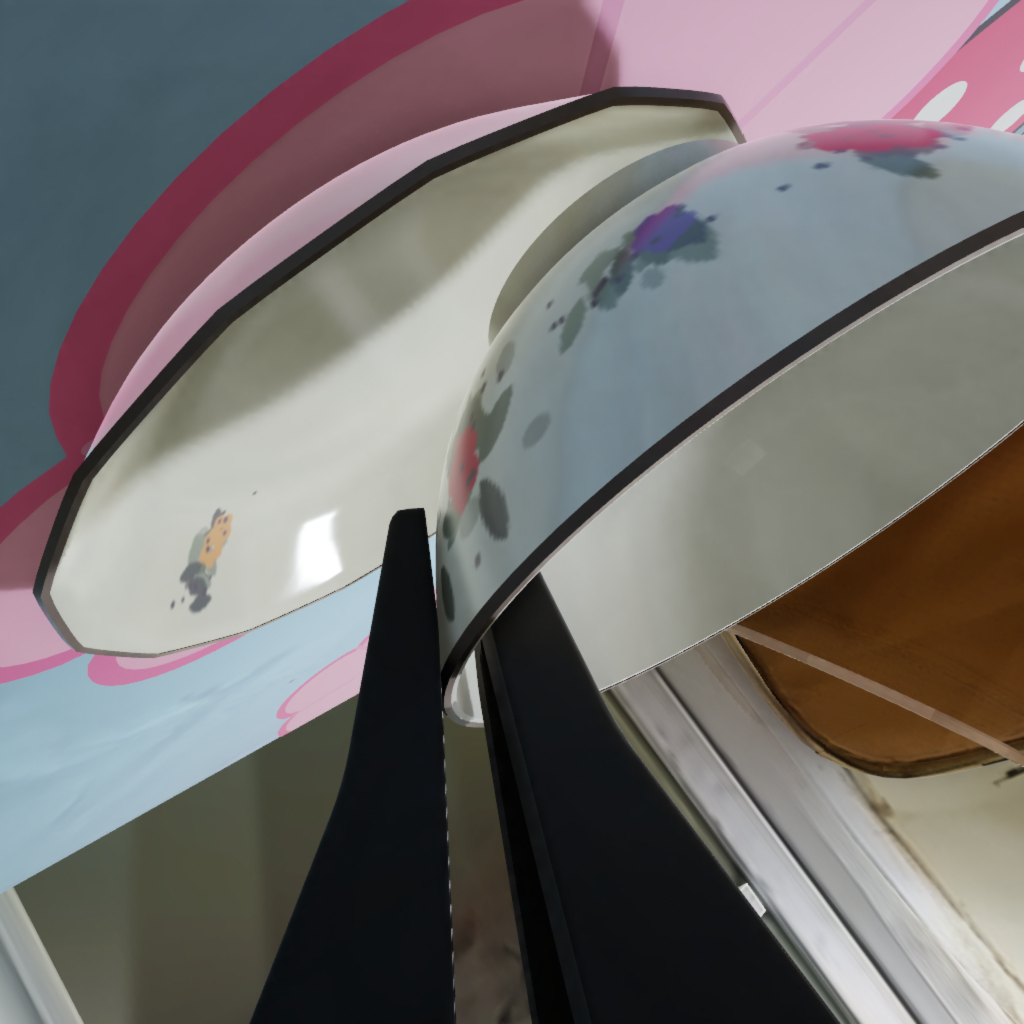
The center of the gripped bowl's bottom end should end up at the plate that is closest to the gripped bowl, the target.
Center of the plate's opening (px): (435, 424)
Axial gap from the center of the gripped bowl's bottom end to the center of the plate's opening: 6.3 mm
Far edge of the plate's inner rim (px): (514, 473)
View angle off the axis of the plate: 71.3 degrees
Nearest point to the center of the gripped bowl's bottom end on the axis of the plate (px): (459, 457)

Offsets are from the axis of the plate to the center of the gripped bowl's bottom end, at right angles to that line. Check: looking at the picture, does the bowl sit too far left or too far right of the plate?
Too far right

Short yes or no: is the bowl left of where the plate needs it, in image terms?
No

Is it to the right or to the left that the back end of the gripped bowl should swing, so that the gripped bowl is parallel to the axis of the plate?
Right

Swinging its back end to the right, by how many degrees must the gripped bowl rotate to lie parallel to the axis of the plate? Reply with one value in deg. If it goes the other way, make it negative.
+4.2
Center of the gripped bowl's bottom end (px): (628, 274)
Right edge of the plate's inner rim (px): (740, 176)
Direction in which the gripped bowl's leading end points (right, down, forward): [-0.49, -0.80, 0.36]
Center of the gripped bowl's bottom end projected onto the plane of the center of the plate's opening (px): (597, 238)

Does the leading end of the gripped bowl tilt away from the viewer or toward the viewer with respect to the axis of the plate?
Away

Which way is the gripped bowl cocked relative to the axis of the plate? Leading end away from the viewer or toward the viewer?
Away
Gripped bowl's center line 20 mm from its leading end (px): (718, 395)

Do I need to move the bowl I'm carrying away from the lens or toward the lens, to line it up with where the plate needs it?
I need to move it away from the lens.
